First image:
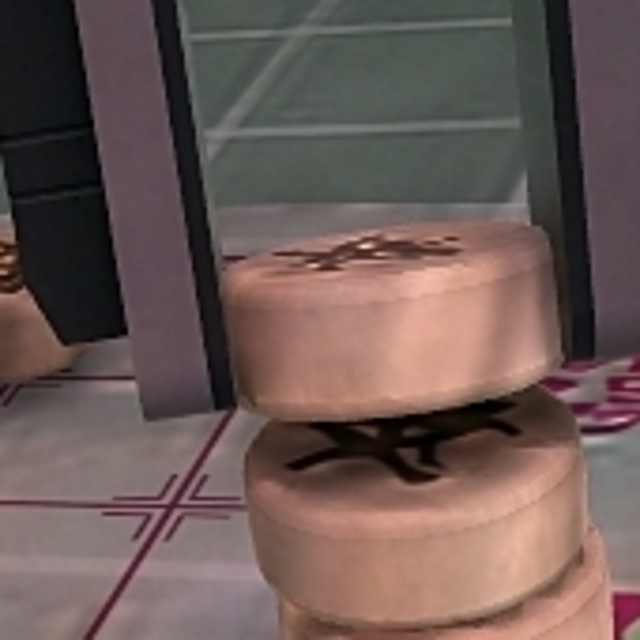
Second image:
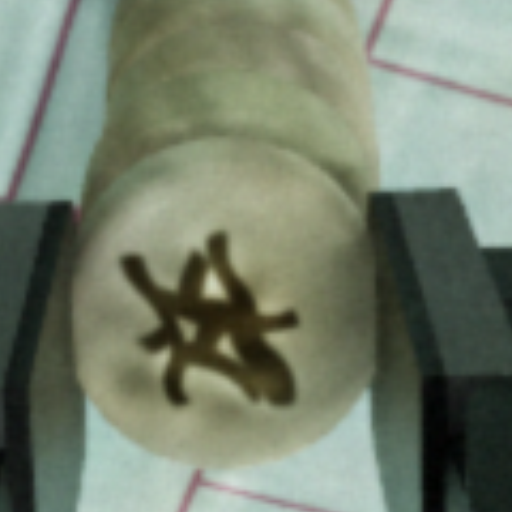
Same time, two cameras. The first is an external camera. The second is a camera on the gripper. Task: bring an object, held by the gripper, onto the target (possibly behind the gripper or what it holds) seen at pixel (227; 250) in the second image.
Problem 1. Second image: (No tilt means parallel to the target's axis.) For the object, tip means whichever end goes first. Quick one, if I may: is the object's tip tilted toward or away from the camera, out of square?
Away

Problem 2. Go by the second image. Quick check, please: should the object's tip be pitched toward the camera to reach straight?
Yes

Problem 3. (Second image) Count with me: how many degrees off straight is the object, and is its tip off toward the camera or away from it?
15 degrees, away from the camera.
